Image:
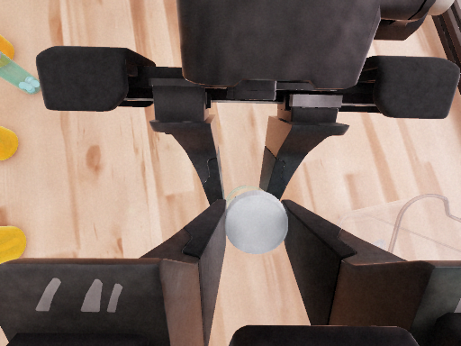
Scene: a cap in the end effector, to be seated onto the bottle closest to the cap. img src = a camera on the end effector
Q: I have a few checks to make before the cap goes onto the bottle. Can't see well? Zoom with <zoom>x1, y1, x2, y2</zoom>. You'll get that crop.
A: <zoom>190, 160, 320, 290</zoom>
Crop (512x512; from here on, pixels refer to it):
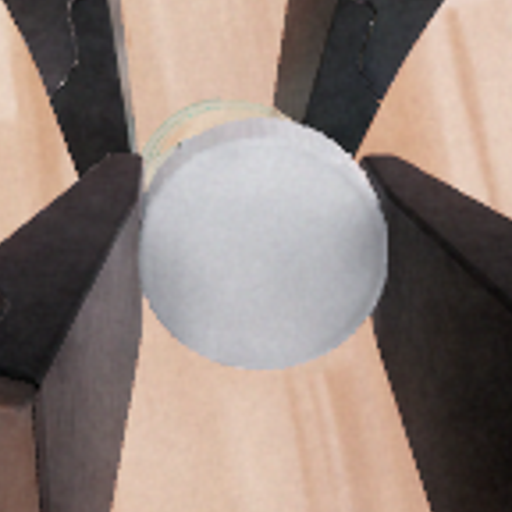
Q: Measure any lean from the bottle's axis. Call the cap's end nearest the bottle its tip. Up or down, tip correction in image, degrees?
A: Down 22.0°
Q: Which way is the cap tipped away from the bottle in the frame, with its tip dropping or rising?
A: rising
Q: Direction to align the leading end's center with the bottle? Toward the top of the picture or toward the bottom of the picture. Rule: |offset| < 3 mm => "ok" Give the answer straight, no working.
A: Up
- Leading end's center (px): [257, 231]
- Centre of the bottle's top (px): [236, 195]
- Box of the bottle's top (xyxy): [142, 100, 330, 291]
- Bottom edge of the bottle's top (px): [237, 294]
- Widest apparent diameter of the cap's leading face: 242 px
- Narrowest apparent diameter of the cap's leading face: 223 px
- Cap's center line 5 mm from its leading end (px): [261, 251]
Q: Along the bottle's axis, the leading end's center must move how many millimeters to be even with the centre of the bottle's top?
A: Unclear from nearly end-on: probably 5 to 17 mm. A side view would settle it.
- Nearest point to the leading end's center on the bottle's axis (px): [246, 194]
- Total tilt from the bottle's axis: 22.4°
